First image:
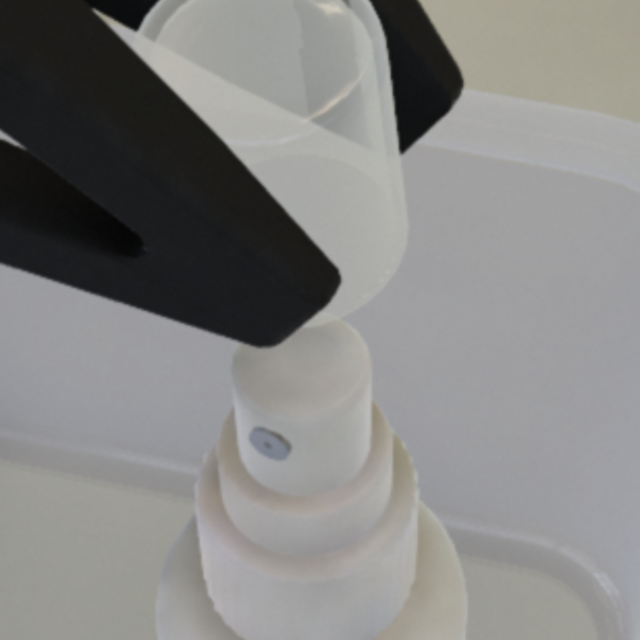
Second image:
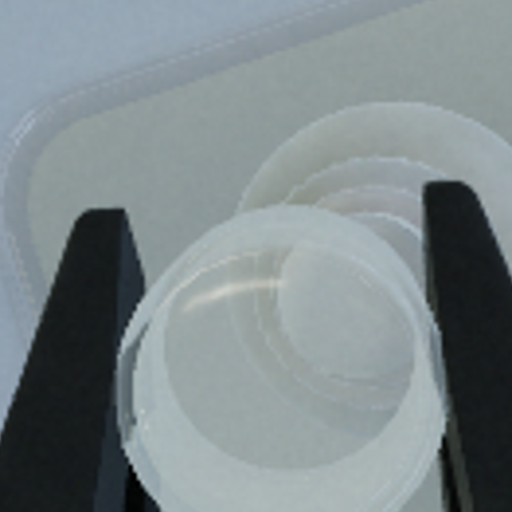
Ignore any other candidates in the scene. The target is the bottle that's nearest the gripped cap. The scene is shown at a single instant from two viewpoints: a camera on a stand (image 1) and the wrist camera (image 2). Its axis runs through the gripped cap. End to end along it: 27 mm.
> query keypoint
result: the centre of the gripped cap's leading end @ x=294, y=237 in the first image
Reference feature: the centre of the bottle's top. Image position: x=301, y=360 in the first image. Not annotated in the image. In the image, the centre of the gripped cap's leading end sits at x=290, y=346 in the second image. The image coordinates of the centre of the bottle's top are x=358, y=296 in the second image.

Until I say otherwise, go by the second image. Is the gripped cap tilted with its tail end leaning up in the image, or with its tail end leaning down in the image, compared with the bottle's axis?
Down
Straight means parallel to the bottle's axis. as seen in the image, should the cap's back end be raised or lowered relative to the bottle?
it should be raised.
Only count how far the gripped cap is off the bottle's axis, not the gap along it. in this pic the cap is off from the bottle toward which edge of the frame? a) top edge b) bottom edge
b
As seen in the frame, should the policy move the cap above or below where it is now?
Above
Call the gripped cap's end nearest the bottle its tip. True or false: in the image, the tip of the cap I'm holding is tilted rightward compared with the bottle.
False
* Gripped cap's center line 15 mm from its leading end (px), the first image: x=273, y=134
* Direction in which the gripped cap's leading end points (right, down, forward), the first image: [0.05, 0.60, 0.80]
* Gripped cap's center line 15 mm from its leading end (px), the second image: x=285, y=373
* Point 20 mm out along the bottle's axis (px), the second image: x=336, y=311
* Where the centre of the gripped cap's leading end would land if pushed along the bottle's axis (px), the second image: x=307, y=334
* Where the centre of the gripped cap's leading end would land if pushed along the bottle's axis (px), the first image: x=297, y=317
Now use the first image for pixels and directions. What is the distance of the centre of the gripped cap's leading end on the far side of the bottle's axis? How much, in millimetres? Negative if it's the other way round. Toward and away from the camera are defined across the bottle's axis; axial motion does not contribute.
5
